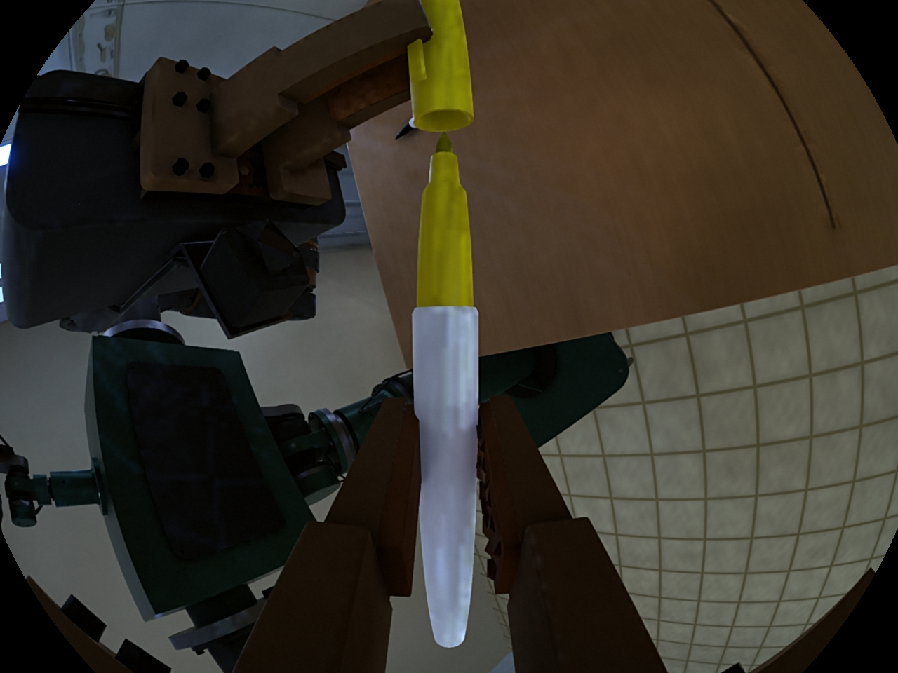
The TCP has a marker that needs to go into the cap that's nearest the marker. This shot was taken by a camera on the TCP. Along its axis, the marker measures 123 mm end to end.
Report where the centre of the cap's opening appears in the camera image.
(443, 121)
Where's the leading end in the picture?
(443, 133)
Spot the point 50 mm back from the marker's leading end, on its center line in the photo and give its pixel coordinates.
(445, 383)
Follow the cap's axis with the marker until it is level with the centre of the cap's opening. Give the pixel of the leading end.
(442, 113)
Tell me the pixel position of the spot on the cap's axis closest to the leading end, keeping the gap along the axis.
(444, 140)
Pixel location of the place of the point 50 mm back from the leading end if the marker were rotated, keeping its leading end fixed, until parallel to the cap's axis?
(460, 371)
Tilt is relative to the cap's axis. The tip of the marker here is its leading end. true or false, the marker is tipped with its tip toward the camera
false
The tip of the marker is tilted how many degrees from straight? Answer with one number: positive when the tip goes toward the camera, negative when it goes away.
-10°
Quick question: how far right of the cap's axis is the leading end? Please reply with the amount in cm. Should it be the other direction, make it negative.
0.0
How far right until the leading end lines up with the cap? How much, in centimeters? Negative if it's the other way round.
0.0
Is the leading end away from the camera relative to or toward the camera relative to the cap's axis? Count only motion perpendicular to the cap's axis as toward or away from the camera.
Toward
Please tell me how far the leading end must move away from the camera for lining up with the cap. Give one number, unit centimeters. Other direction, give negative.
+0.4
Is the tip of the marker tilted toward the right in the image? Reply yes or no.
yes
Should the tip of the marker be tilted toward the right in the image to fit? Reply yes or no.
no
